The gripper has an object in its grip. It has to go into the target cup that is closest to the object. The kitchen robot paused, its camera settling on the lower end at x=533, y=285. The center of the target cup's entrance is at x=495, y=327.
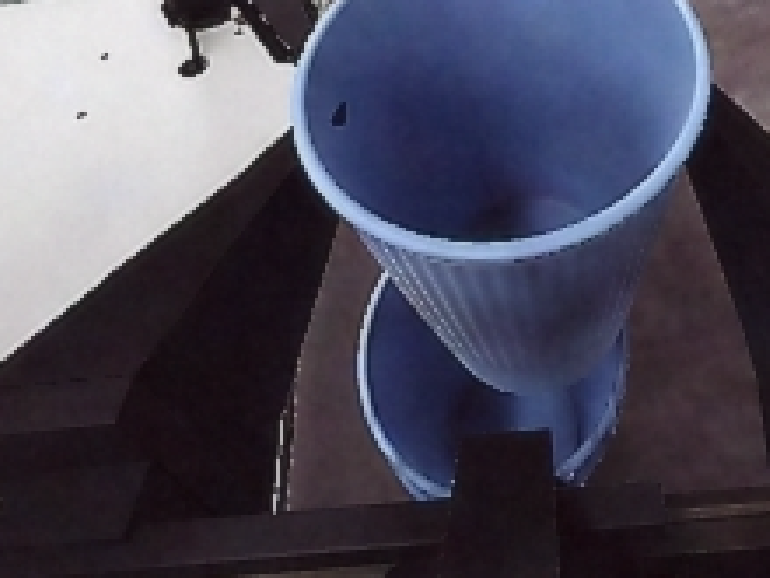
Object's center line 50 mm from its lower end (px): x=522, y=197

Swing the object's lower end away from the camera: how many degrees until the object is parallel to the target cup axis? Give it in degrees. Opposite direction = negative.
0.5

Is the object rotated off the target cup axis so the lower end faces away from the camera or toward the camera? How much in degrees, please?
Toward, 0.5 degrees
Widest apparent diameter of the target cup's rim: 290 px
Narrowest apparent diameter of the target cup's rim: 249 px
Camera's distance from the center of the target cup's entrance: 23.9 cm
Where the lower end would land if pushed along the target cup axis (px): x=535, y=306

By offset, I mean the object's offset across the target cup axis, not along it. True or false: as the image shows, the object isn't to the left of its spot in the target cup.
True

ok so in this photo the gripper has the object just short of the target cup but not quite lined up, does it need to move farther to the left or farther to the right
farther to the left

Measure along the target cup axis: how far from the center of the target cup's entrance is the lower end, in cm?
Hard to tell at this size: roughly 1.1 to 3.6 cm. A closer look would settle it.

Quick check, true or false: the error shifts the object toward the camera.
False

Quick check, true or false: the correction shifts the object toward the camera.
True

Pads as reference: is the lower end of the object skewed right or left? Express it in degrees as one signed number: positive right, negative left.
1.1
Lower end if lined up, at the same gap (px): x=491, y=307
